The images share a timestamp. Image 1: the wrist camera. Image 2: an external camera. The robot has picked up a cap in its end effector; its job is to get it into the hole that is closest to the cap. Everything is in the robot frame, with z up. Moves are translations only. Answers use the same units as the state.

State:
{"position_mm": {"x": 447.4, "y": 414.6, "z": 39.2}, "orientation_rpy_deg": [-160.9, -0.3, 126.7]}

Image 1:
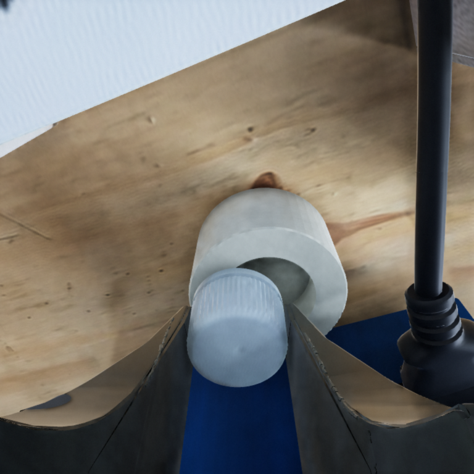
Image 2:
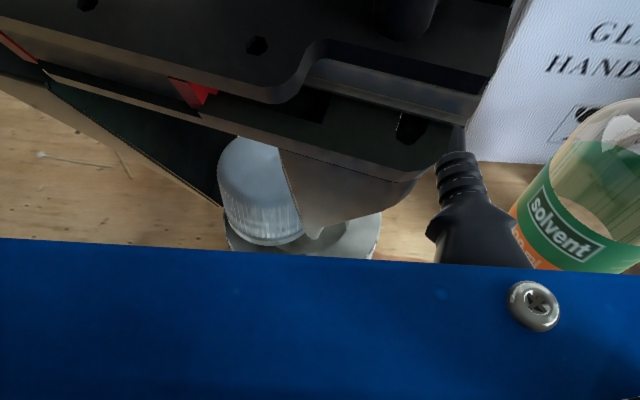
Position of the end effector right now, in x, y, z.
{"x": 447.4, "y": 414.6, "z": 39.2}
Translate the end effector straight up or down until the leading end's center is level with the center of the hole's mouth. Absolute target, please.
{"x": 447.4, "y": 414.6, "z": 38.5}
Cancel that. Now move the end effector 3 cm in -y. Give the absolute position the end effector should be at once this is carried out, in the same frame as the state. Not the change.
{"x": 447.4, "y": 384.6, "z": 39.2}
